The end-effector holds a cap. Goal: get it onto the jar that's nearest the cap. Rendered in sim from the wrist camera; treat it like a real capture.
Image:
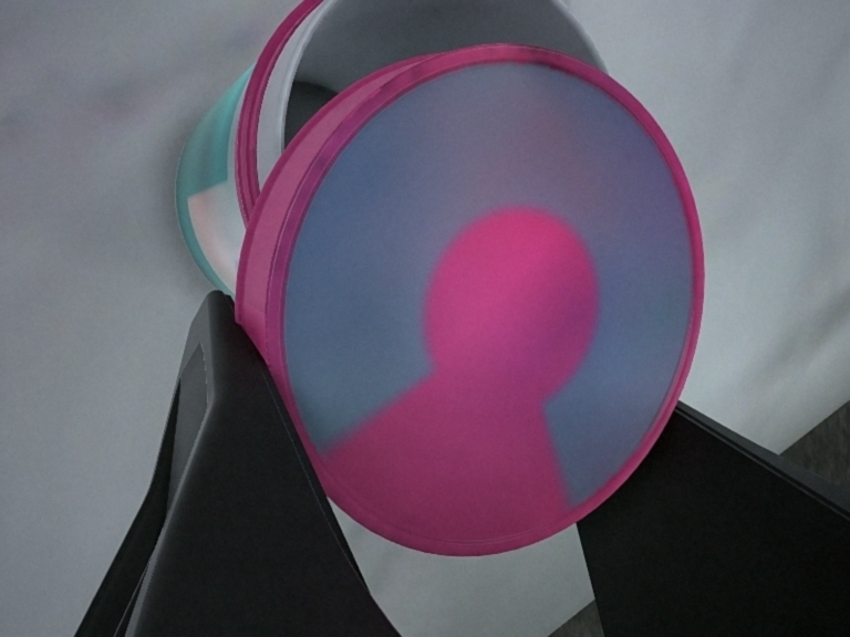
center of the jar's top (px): (476, 161)
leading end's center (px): (472, 300)
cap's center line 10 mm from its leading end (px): (507, 310)
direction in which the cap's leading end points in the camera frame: [-0.45, -0.16, 0.88]
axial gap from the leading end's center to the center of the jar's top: 9.1 mm
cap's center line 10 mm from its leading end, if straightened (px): (509, 303)
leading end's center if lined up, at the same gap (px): (507, 154)
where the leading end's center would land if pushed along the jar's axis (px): (443, 298)

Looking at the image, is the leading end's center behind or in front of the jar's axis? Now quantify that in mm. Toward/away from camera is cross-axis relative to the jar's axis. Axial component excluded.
8.2 mm in front

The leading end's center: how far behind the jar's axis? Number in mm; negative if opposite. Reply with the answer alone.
-8.2

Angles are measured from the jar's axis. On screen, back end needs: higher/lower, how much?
Higher, 5°

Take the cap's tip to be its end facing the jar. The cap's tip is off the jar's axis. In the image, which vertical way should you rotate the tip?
Down

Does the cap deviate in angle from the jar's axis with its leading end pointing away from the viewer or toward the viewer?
away

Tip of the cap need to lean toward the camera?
Yes
